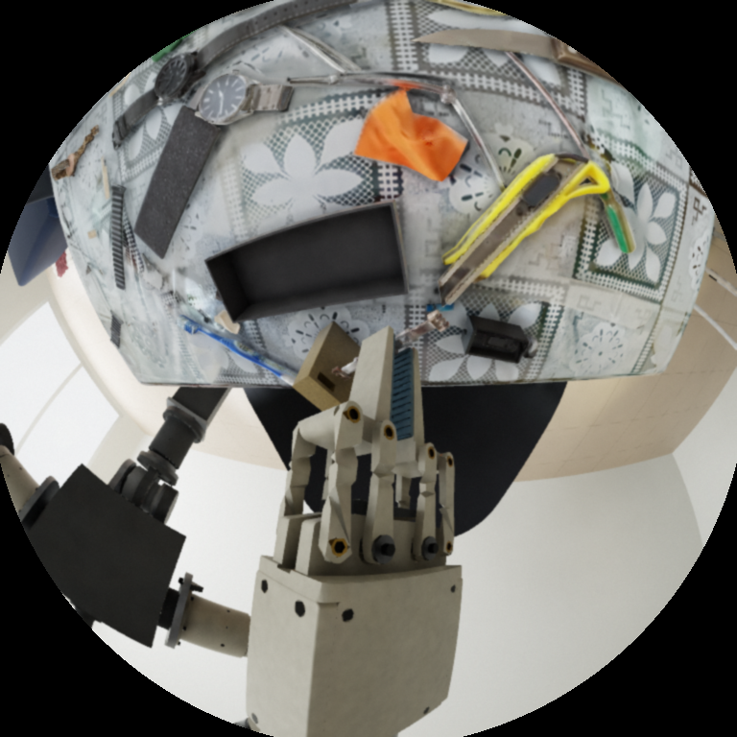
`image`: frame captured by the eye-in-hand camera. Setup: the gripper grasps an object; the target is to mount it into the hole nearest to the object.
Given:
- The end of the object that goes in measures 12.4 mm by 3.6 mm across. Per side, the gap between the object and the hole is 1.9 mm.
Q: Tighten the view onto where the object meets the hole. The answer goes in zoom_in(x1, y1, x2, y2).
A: zoom_in(290, 330, 390, 430)
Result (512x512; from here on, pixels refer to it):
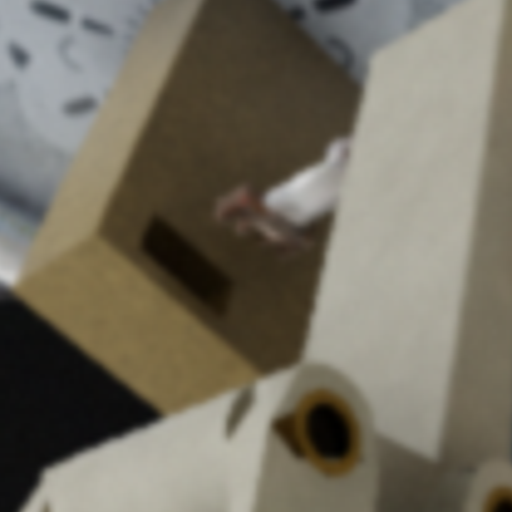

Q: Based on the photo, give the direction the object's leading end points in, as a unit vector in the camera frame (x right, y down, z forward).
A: [-0.73, 0.37, 0.58]

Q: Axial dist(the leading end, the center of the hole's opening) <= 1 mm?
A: No

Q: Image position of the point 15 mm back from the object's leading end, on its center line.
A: [328, 188]

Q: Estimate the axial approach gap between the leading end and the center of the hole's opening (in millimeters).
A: 11.5 mm

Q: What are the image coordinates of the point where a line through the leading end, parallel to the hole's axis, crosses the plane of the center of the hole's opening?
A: [192, 265]

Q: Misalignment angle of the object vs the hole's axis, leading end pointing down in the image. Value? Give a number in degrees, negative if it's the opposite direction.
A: -2

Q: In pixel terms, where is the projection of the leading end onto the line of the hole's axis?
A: [245, 231]

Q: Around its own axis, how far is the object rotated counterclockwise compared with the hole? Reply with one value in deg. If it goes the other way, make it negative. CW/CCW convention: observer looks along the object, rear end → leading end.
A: 13

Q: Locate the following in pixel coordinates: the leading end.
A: [250, 230]

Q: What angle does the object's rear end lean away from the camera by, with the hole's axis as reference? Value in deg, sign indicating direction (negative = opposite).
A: -5

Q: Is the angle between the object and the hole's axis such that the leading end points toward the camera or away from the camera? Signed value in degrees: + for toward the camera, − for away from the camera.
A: -5
